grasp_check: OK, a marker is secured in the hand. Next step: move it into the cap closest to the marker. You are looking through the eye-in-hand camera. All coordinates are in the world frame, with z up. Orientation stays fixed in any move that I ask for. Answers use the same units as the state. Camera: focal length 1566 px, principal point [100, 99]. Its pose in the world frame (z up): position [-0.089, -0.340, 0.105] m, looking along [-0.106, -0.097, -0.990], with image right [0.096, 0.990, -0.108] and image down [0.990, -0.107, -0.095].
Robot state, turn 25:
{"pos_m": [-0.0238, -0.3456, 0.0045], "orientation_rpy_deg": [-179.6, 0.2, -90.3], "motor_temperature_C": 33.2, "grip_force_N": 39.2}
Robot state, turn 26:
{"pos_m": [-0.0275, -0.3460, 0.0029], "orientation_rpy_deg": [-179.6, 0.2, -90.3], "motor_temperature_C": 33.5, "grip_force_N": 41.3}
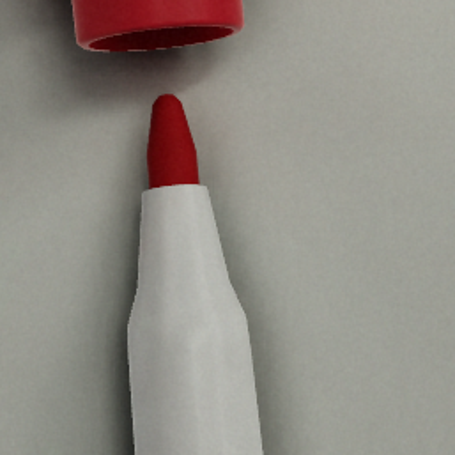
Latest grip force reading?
41.3 N

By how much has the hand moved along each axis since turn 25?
[-0.0037, -0.0004, -0.0016]

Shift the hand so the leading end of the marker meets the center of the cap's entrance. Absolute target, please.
[-0.0305, -0.3456, 0.0085]
